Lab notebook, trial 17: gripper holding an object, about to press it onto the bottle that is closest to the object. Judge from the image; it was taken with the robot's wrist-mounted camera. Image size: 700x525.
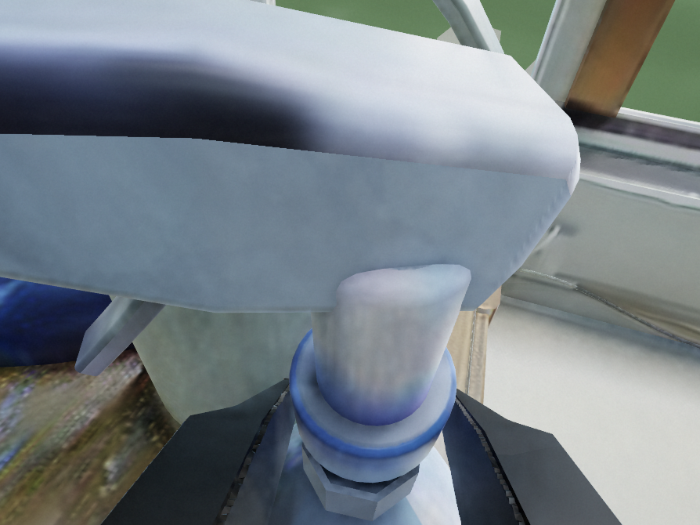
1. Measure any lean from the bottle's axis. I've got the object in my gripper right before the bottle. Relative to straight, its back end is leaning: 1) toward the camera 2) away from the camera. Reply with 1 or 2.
1

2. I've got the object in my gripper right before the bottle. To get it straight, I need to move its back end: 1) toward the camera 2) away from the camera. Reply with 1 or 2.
2

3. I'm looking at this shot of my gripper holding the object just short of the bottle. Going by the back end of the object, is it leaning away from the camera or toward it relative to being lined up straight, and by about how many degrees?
Toward the camera, 6°

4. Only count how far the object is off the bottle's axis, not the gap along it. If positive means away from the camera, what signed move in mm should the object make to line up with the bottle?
-5.5 mm

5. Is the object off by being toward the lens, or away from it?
Away from the lens, 5.5 mm.

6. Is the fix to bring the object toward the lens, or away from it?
Toward the lens, 5.5 mm.
